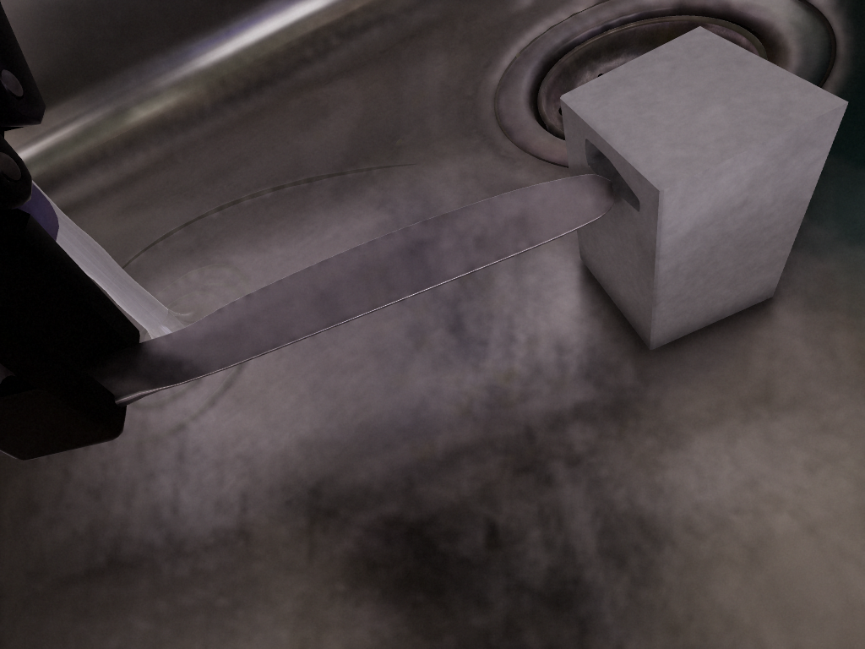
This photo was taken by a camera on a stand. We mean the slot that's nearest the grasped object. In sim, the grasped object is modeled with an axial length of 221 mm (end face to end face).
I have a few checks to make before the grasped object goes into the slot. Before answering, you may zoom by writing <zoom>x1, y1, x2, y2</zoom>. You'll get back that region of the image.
<zoom>400, 30, 750, 380</zoom>
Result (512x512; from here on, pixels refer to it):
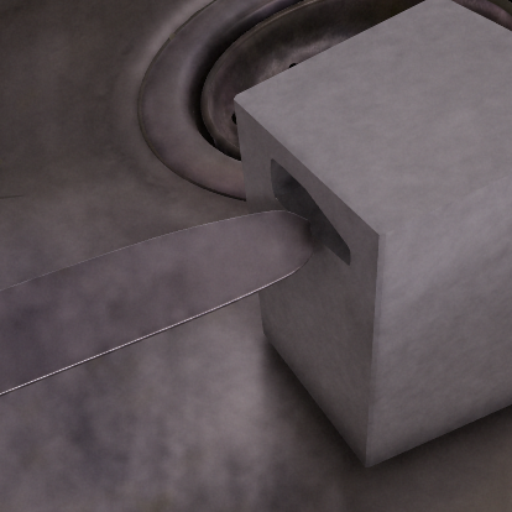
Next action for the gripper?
Swing the grasped object's back end 4.4° down in the image, pivoting on its leading end. Then slide it straight in.
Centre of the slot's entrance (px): (307, 212)
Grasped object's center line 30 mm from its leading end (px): (93, 311)
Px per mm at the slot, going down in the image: 7.8
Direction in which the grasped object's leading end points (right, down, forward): [0.93, -0.35, -0.10]
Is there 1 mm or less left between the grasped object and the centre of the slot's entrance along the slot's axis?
Yes
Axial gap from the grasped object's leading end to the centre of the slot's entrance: 0 mm
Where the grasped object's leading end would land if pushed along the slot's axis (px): (315, 224)
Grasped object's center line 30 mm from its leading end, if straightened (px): (100, 327)
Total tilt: 4.6°
